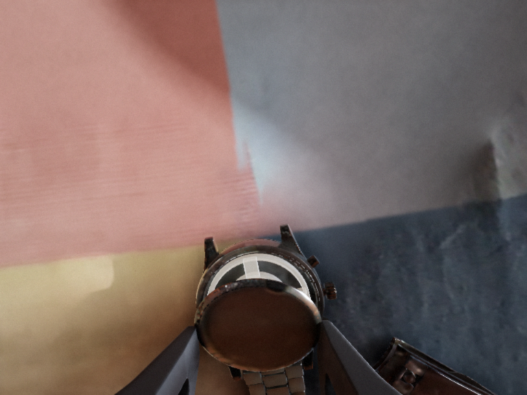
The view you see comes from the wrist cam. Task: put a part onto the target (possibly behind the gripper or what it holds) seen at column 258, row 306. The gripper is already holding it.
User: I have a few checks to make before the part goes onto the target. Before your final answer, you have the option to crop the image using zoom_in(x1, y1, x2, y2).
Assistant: zoom_in(160, 185, 370, 395)
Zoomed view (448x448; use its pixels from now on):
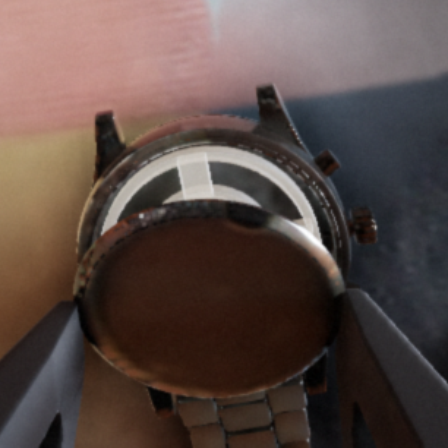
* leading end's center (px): [209, 300]
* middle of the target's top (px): [210, 259]
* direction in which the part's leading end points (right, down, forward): [0.02, -0.46, 0.89]
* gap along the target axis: 10.6 mm
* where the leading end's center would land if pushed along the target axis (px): [210, 265]
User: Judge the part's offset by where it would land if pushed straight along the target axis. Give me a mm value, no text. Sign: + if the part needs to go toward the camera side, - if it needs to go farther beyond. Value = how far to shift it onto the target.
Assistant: 1.0
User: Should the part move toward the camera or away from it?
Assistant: toward
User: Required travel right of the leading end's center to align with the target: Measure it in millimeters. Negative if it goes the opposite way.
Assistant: -0.1
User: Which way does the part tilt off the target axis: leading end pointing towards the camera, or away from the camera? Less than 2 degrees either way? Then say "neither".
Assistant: towards
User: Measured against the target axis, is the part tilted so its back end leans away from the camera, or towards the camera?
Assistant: away
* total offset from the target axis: 1.0 mm
